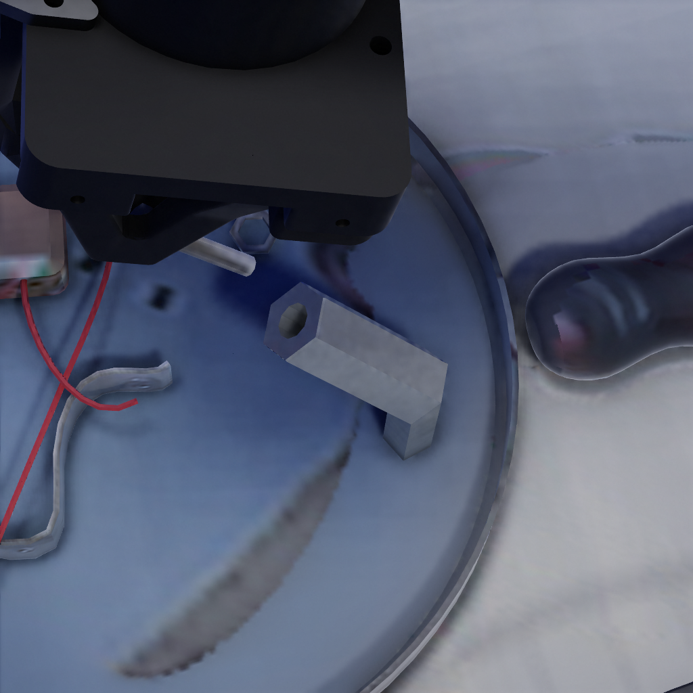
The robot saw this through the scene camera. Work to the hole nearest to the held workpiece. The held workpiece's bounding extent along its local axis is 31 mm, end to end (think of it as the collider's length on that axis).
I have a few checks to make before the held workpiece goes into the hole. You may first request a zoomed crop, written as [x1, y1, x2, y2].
[160, 190, 360, 390]
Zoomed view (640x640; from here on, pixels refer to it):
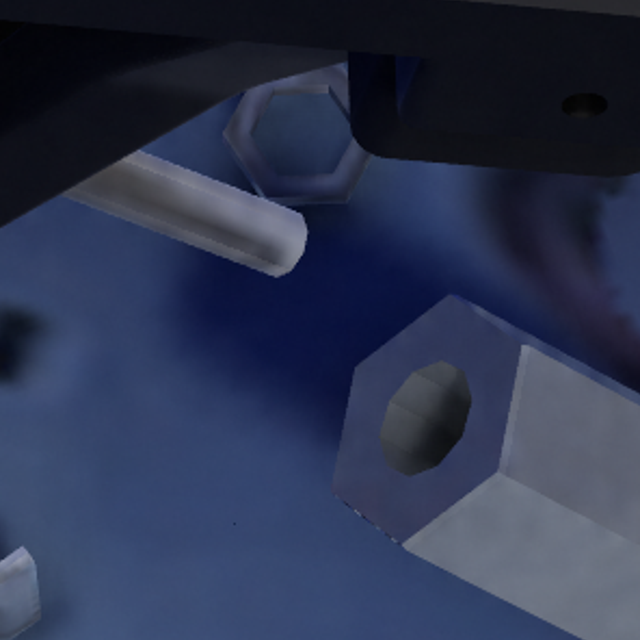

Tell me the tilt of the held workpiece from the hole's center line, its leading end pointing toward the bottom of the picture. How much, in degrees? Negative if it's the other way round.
-6

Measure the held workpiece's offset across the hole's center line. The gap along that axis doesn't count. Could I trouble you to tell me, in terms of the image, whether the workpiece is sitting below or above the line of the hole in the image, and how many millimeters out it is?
Above, 6.0 mm

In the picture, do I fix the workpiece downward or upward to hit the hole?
Fix it downward in the picture.

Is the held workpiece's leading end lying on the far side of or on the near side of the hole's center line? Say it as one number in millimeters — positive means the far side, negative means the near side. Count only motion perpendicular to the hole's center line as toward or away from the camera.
6.9

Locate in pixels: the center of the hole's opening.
(425, 418)

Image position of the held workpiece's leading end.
(283, 243)

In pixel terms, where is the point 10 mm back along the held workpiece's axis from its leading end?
(173, 201)

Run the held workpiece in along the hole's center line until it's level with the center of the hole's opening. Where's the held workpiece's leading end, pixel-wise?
(408, 310)

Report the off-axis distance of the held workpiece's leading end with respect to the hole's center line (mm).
9.1 mm
